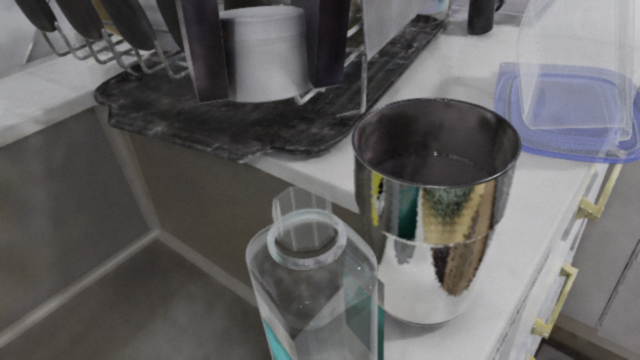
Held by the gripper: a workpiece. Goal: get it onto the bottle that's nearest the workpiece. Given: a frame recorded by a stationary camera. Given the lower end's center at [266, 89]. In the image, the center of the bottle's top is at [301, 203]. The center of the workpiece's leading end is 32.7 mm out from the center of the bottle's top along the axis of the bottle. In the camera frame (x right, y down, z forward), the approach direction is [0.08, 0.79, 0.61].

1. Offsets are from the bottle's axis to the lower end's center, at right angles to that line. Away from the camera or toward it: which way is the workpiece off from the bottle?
away
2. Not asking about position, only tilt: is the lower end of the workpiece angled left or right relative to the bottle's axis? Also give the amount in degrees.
3° left
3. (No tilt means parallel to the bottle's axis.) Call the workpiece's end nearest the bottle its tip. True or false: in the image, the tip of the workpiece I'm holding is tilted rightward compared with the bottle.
False
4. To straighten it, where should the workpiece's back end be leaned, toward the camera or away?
It should be leaned toward the camera.
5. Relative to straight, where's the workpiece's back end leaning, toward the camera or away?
It's leaning away from the camera.
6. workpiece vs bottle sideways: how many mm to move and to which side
4.7 mm, right
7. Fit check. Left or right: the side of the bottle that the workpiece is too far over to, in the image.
Left
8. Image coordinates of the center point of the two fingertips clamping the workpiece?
[265, 77]
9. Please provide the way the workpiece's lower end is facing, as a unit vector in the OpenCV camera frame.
[0.06, 0.89, 0.46]
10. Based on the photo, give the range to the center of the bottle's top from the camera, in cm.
12.7 cm
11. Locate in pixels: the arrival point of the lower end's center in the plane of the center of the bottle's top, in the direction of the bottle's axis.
[283, 188]
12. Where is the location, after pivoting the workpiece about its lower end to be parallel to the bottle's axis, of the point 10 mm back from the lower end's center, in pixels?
[260, 51]
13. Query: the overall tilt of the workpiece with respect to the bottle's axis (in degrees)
10
